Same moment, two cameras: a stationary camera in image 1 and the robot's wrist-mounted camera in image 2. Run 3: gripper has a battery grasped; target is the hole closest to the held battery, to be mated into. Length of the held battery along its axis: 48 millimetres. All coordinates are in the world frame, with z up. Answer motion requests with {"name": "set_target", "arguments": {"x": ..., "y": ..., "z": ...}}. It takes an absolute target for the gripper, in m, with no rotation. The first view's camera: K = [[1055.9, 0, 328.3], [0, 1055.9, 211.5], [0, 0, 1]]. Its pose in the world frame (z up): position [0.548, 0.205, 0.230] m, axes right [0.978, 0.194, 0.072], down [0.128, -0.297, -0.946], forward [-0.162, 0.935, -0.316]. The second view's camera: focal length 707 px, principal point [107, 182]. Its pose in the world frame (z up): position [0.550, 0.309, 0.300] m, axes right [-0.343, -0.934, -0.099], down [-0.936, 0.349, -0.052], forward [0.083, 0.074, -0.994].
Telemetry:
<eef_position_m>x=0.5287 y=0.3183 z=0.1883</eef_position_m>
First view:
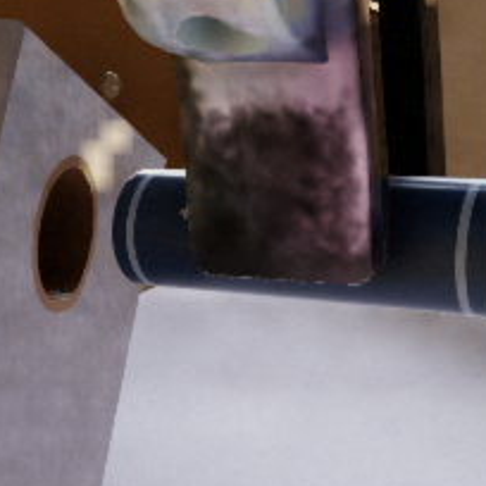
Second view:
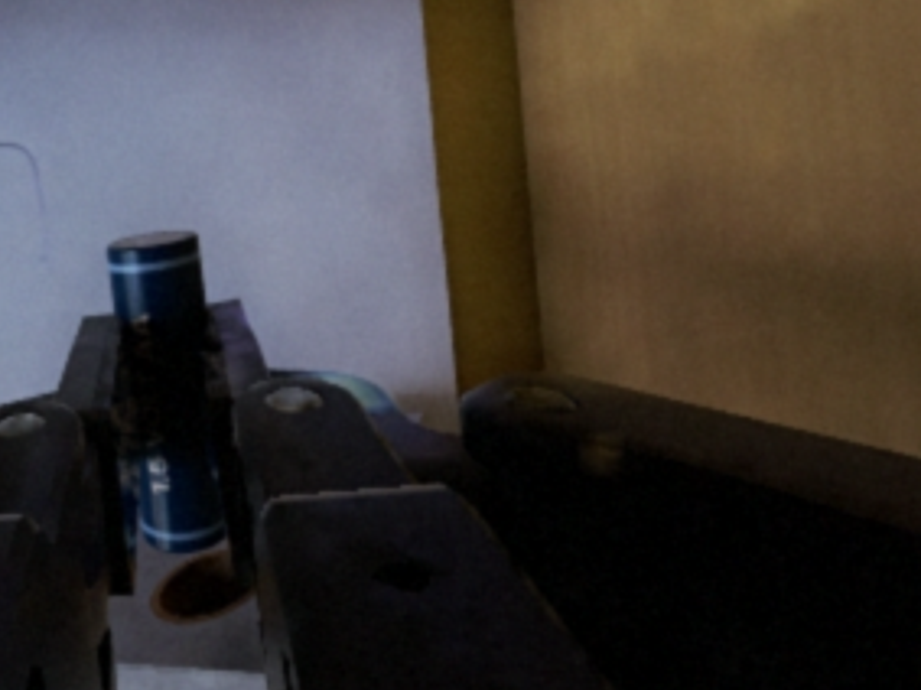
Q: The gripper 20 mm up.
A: {"name": "set_target", "arguments": {"x": 0.5287, "y": 0.3183, "z": 0.2083}}
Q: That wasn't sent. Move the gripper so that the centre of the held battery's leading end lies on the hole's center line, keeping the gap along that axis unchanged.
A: {"name": "set_target", "arguments": {"x": 0.5287, "y": 0.3180, "z": 0.1860}}
